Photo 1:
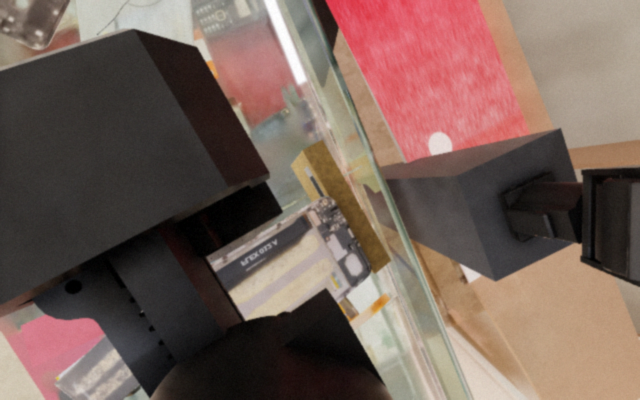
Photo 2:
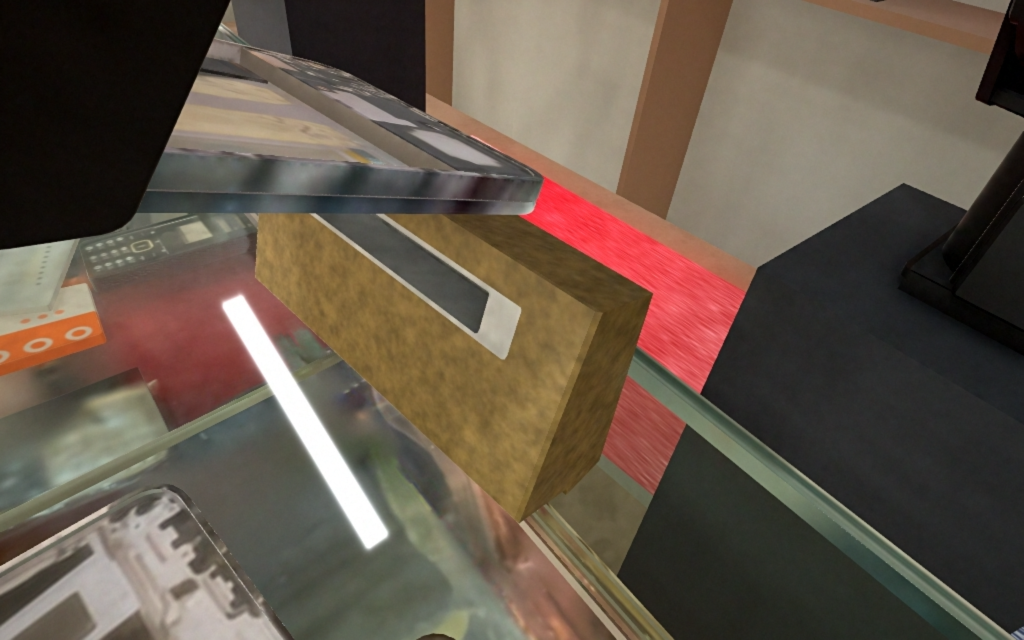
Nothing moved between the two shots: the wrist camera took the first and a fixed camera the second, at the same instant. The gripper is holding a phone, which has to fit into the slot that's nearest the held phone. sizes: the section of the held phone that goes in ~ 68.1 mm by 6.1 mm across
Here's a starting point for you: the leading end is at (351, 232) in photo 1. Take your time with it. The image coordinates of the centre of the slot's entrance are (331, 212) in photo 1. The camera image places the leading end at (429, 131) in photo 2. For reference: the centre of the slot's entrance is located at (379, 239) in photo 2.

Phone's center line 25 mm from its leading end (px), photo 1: (325, 251)
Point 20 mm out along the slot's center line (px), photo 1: (313, 224)
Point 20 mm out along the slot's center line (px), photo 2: (304, 250)
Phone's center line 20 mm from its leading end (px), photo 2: (342, 118)
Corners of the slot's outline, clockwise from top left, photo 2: (300, 162), (489, 292), (477, 335), (297, 199)
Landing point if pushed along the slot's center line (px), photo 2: (448, 131)
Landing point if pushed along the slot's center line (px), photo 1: (356, 228)
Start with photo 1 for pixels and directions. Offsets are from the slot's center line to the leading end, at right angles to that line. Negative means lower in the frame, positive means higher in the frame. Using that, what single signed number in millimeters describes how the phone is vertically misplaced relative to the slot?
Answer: -22 mm
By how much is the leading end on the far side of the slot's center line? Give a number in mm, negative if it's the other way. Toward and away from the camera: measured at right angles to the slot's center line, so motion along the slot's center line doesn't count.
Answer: -27
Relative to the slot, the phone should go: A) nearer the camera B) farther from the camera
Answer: B
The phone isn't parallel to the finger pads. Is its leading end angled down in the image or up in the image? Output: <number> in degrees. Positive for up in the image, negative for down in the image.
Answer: 1
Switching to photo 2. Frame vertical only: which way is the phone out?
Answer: Toward the top
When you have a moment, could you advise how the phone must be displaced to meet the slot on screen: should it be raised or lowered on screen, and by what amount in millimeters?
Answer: Lowered, 22 mm
